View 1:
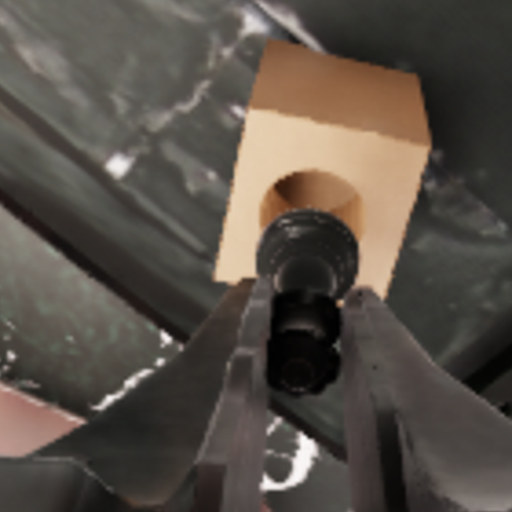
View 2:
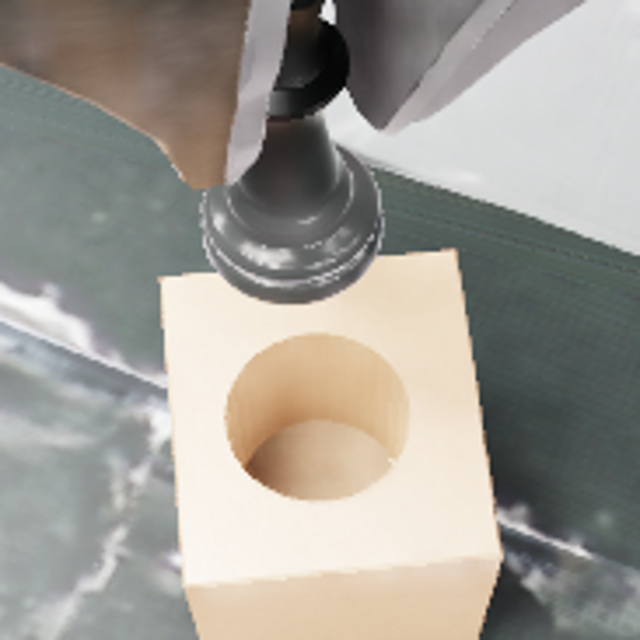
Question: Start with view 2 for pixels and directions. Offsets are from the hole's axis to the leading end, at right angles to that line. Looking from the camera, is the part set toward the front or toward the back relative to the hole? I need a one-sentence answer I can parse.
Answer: It is set toward the back.
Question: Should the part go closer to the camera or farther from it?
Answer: Closer
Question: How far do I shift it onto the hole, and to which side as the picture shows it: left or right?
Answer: 1.9 mm to the right
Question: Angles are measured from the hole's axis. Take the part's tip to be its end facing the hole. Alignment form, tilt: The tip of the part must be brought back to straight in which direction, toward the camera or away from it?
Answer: The tip must be brought back 4.2° away from the camera.
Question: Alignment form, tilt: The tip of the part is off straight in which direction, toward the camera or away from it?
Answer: The tip is off straight by 4.2° toward the camera.
